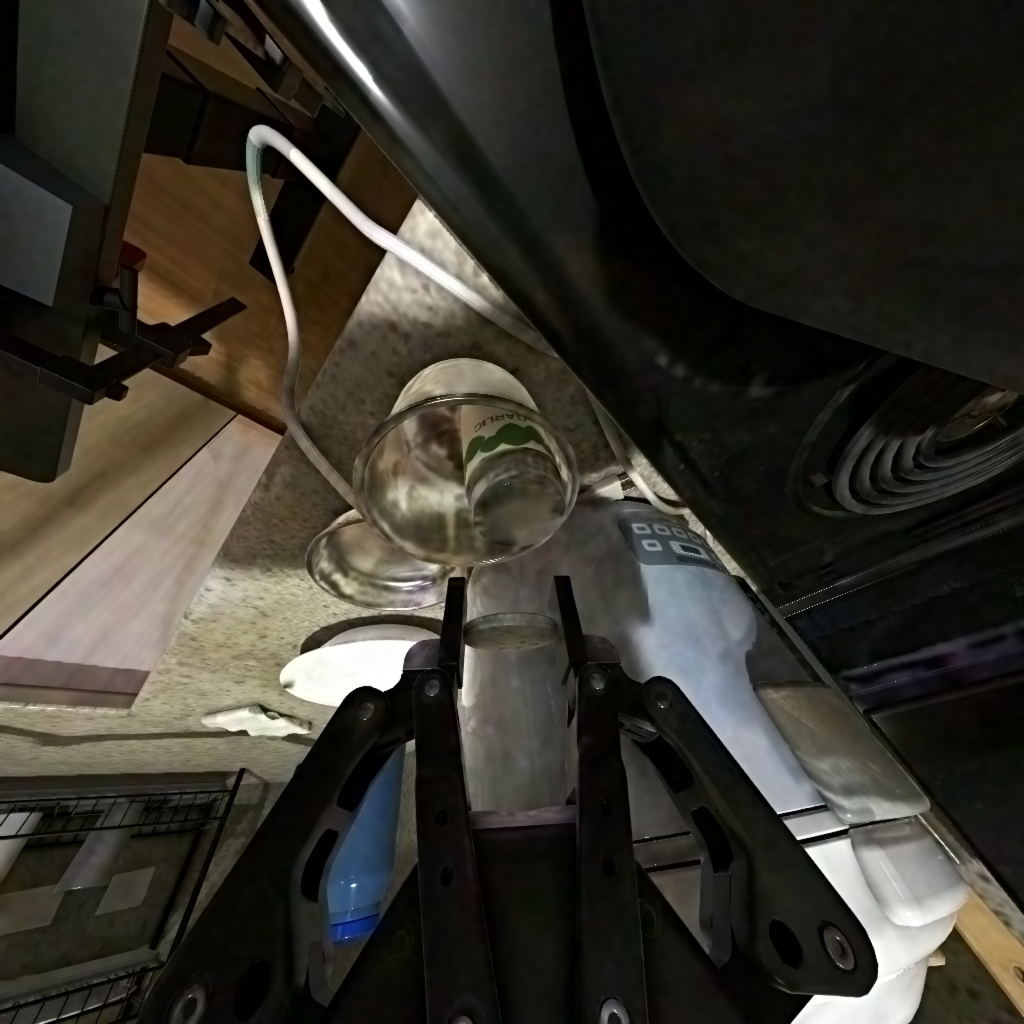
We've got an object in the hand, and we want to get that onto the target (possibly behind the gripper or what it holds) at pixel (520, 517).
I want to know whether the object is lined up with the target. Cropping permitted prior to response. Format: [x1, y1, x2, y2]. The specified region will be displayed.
[340, 410, 630, 700]
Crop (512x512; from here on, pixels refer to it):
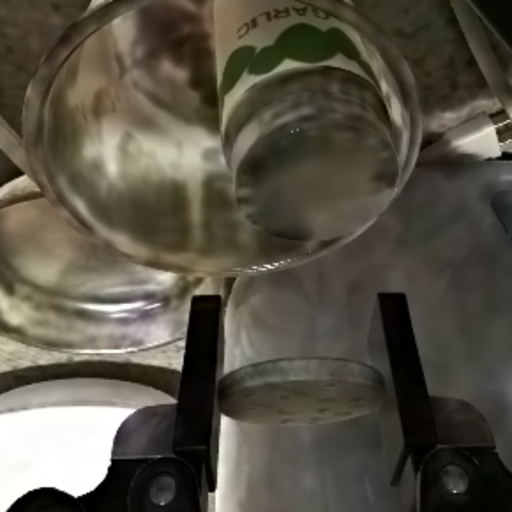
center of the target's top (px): (318, 190)
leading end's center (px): (300, 383)
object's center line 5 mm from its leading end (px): (301, 405)
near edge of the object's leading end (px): (290, 355)
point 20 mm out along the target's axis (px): (331, 255)
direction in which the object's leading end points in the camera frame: [-0.05, -0.80, 0.59]
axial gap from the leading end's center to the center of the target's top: 34.5 mm
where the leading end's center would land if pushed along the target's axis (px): (284, 264)
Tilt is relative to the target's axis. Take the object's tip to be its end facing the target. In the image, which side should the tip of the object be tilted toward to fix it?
Left
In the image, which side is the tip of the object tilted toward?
Right
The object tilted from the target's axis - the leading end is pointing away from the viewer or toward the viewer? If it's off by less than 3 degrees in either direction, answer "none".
toward
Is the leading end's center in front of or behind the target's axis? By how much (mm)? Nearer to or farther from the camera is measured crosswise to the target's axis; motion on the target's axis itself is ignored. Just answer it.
behind, 27.0 mm
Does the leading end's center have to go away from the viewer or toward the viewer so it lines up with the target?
toward
